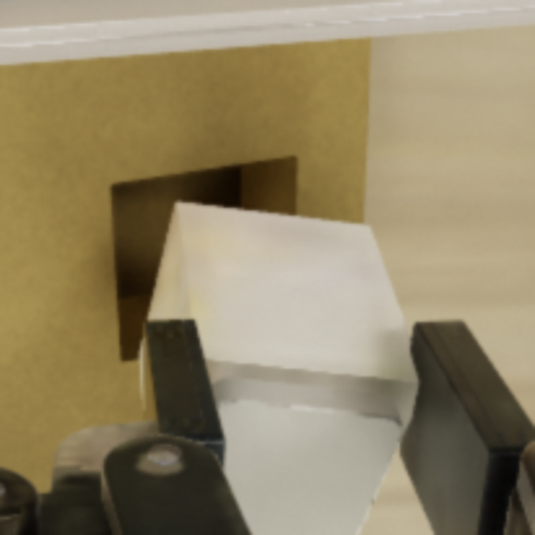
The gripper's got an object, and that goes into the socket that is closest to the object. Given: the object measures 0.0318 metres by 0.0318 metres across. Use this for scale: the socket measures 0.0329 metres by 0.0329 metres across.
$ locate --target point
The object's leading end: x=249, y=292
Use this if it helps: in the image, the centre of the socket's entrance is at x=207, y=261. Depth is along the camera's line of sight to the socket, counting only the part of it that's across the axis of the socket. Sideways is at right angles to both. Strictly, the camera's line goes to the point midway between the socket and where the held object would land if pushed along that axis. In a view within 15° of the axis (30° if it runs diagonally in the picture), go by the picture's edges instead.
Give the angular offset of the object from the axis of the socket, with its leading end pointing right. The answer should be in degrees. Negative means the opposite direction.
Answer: +20
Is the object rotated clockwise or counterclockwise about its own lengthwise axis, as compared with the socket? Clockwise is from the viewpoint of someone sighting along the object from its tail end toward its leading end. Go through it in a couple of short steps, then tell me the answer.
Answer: Across its leading end, its midline runs from x=155, y=281 to x=342, y=303
Matched to the socket, that would run from x=154, y=296 to x=345, y=289
So it's rolled about 11° clockwise
Answer: clockwise
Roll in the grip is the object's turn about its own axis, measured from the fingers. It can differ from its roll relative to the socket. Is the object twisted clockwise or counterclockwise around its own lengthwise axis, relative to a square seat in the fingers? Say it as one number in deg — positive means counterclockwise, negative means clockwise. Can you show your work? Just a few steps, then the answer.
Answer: Across its leading end, its midline runs from x=155, y=281 to x=342, y=303
Square in the fingers, that would run from x=154, y=294 to x=345, y=290
So it's rolled about 10° clockwise
Answer: -10
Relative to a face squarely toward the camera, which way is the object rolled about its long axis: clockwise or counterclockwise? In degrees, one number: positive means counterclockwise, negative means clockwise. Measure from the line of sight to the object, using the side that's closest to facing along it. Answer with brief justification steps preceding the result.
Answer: Across its leading end, its midline runs from x=155, y=281 to x=342, y=303
Square to the camera, that would run from x=156, y=311 to x=345, y=273
So it's rolled about 23° clockwise
Answer: -23
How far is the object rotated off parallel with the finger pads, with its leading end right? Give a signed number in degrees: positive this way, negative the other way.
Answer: -1
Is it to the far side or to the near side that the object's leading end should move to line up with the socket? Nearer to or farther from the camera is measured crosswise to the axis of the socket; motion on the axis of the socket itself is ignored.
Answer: near side
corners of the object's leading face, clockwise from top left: x=175, y=200, x=371, y=224, x=316, y=374, x=138, y=355
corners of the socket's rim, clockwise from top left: x=110, y=184, x=297, y=155, x=294, y=330, x=120, y=362
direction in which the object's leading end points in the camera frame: [-0.01, -0.64, 0.77]
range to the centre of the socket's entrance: 20.4 cm
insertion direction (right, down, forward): [-0.25, -0.42, 0.87]
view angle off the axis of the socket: 30°
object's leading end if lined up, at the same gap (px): x=227, y=282
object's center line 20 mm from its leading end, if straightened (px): x=299, y=342
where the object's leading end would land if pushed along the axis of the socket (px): x=228, y=271
